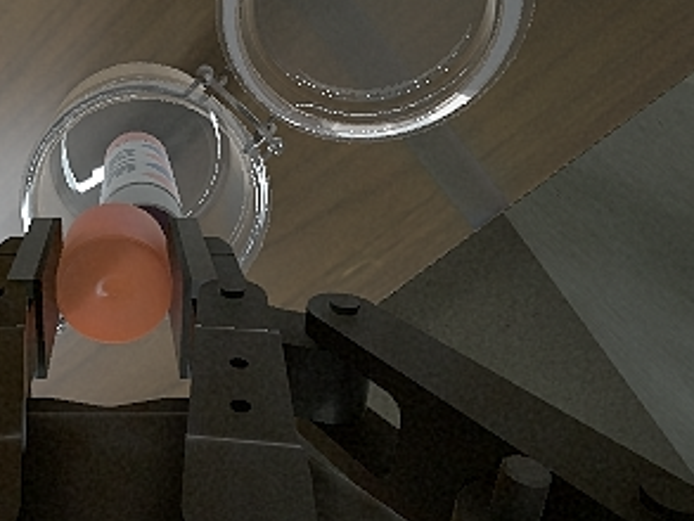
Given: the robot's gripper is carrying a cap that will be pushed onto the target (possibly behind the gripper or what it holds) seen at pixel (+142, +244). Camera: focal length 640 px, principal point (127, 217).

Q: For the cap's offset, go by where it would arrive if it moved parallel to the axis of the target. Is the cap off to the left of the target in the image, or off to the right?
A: It's off to the left.
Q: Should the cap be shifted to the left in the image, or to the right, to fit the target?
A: It should be shifted to the right.
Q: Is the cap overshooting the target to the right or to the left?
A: left
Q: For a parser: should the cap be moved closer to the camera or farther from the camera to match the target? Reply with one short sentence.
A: It should be moved farther from the camera.
